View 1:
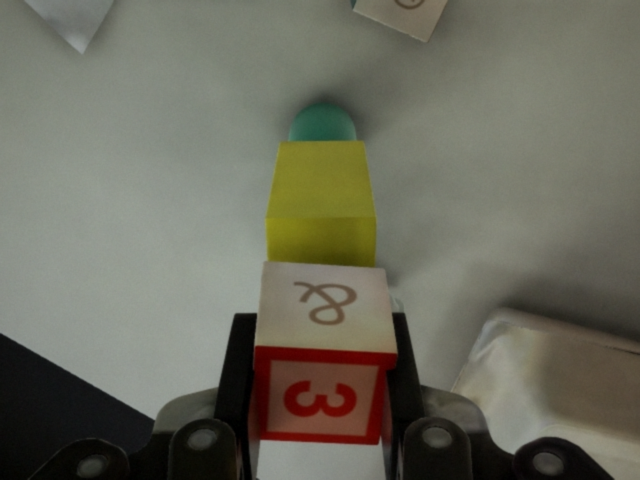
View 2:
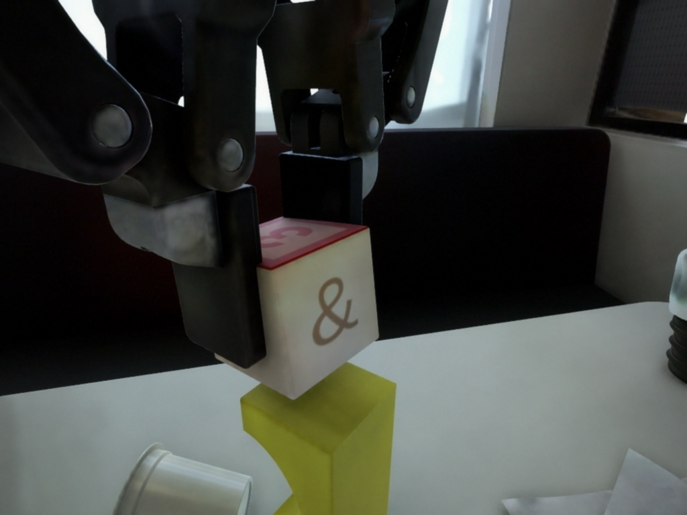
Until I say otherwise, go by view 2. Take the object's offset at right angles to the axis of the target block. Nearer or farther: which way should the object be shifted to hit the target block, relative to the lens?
Nearer
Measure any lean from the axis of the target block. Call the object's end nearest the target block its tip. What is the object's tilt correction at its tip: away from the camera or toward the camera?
The tip needs 4.2° away from the camera.
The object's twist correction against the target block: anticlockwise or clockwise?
The twist correction is anticlockwise.
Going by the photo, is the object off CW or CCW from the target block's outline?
It's off 5.7° CW.
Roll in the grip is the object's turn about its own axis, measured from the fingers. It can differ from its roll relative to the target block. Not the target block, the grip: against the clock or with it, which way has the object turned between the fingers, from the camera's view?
with
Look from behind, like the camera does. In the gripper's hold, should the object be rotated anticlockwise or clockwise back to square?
It should be rotated anticlockwise by 5.3 degrees.
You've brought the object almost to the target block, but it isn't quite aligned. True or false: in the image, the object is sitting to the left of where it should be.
True
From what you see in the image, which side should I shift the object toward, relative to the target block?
The right
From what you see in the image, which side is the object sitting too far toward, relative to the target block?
The left
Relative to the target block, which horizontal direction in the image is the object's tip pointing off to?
Right
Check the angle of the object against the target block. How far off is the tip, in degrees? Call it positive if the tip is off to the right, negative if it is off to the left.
+6.1°
